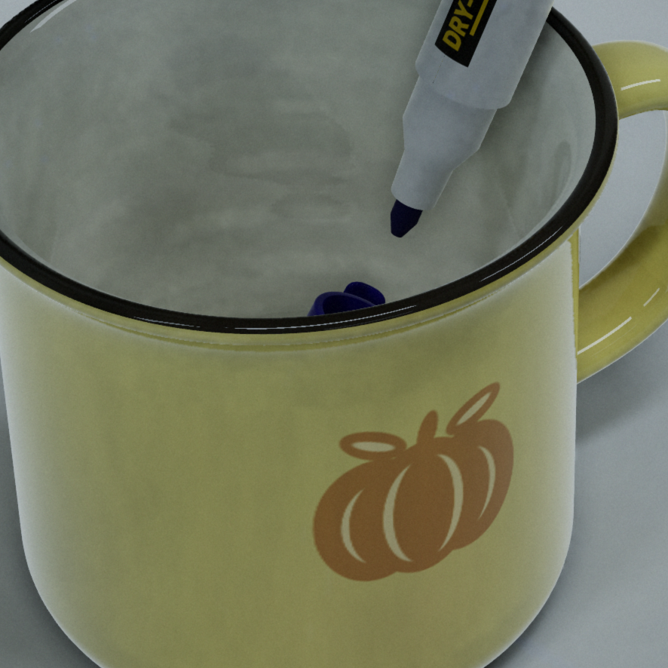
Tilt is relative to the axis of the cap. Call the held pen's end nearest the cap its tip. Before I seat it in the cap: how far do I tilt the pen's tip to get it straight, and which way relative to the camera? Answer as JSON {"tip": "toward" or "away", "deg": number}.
{"tip": "toward", "deg": 4}

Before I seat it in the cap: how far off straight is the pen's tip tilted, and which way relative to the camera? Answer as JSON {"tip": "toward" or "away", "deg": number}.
{"tip": "away", "deg": 4}

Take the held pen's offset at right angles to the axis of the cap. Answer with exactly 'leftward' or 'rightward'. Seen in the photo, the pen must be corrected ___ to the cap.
rightward

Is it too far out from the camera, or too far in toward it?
Too far out from the camera, 5.1 mm.

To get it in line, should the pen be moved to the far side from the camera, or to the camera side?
To the camera side, 5.1 mm.

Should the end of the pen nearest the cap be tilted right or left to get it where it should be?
left

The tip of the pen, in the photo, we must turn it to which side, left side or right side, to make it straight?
left
